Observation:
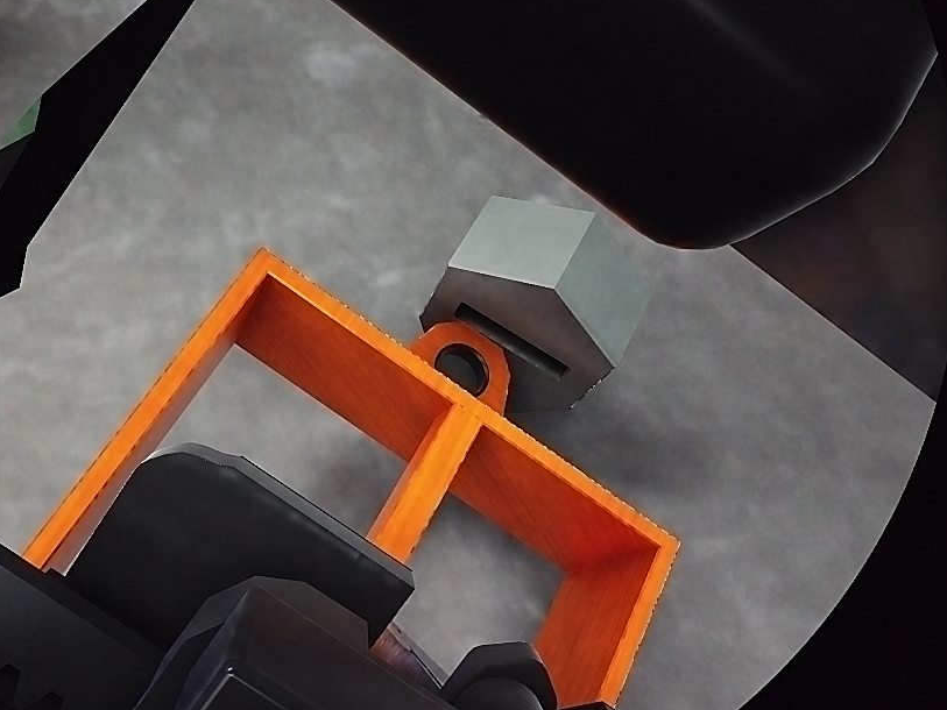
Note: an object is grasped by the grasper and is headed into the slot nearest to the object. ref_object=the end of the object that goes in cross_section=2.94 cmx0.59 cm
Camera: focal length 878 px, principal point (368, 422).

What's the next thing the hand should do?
Turn the object 7° anticlockwise, as seen from its back end. Shift the object 7.2 mm to the right and 4.3 mm nearer to the camera. Then slide it straight in.
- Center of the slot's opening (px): (511, 341)
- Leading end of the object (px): (478, 339)
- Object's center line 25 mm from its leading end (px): (432, 417)
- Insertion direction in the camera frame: [0.48, -0.77, 0.42]
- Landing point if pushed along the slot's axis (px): (480, 335)
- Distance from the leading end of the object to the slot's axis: 8.4 mm
